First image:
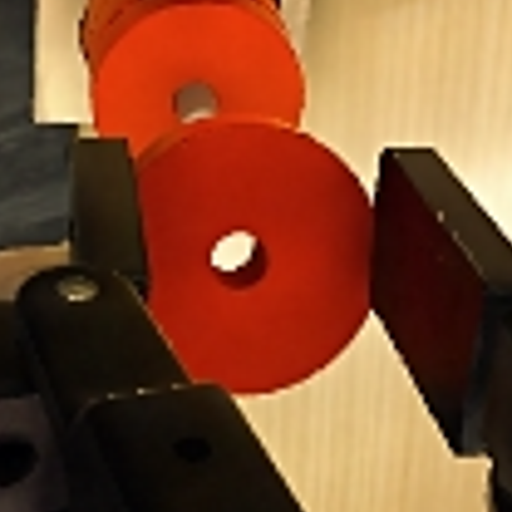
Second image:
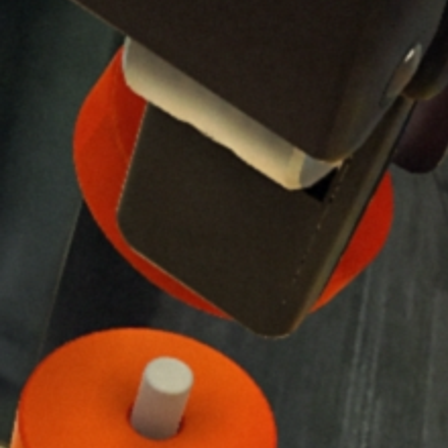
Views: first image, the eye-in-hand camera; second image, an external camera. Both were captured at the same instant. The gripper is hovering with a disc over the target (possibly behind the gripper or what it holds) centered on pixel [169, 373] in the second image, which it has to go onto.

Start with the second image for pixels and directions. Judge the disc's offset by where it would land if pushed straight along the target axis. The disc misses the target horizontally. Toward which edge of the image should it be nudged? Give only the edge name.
right
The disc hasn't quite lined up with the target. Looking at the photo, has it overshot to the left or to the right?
It has overshot to the left.
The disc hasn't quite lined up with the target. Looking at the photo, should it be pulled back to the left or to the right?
It should be pulled back to the right.
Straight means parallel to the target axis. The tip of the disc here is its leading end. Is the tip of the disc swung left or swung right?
It's swung left.
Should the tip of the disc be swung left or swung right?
It should be swung right.
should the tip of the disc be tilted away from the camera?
no
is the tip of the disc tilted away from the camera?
yes
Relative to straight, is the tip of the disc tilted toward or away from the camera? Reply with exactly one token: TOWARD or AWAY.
AWAY
